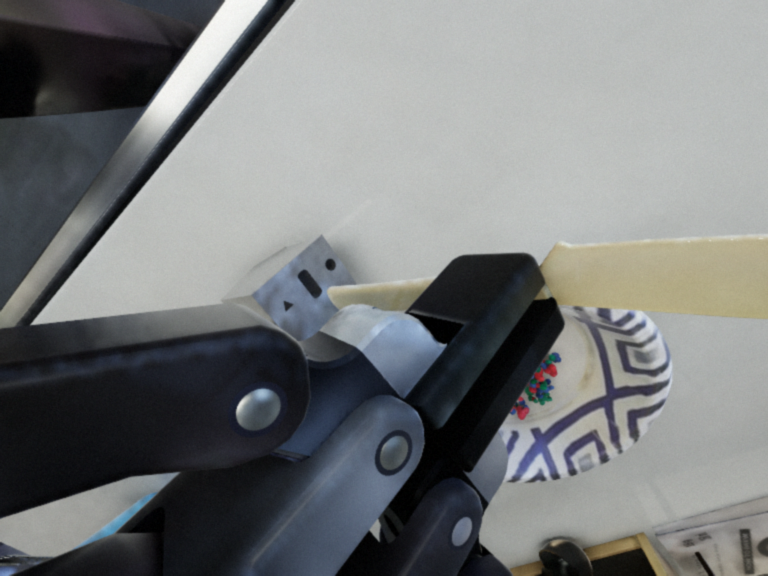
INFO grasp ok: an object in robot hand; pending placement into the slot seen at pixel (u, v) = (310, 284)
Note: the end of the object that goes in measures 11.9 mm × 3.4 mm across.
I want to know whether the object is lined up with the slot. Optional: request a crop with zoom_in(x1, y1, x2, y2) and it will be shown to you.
zoom_in(270, 200, 440, 370)
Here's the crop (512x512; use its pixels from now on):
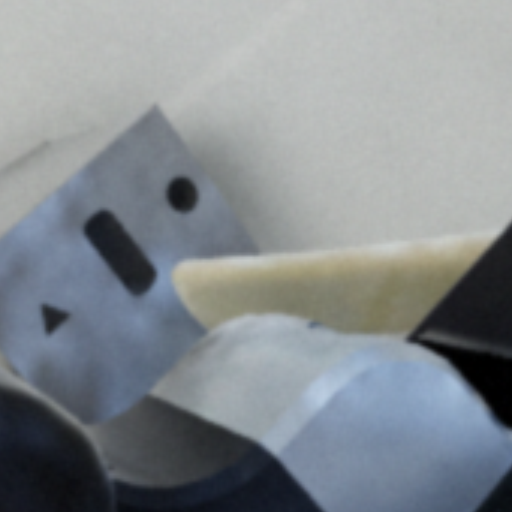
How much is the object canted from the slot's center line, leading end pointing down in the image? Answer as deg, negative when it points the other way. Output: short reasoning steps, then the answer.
Leading end at (191, 301)
30 mm back along its center line: (342, 295)
If it were straight, that would be at (344, 287)
The difference has a component of 7.0 px down in the image
At about 9.21 px/mm, that's 7.0 / 9.21 = 0.8 mm
Its back end leans asin(0.8 / 30) = 2° that way, so its leading end points up in the image
So: -2
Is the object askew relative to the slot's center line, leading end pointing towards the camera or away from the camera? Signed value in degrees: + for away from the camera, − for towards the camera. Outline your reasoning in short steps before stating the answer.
Leading end at (191, 301)
30 mm back along its center line: (342, 295)
If it were straight, that would be at (344, 287)
The difference has a component of 3.2 px towards the camera
At about 6.86 px/mm, that's 3.2 / 6.86 = 0.5 mm
Its back end leans asin(0.5 / 30) = 1° that way, so its leading end points away from the camera
So: 1
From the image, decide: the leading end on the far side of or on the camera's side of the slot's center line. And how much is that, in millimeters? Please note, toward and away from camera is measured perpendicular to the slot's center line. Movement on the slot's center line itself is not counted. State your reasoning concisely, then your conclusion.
Leading end at (191, 301), slot at (121, 253)
Gap along the axis ≈ 25.7 mm
Pushed straight in, it lands at (96, 310)
Its miss has a component of 32.1 px towards the camera
Scale that way ≈ 5.93 px/mm
Offset = 32.1 / 5.93 = 5.4 mm
So: camera's side, 5.4 mm
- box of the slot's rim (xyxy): [84, 209, 156, 296]
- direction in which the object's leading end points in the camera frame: [-0.66, 0.05, 0.75]
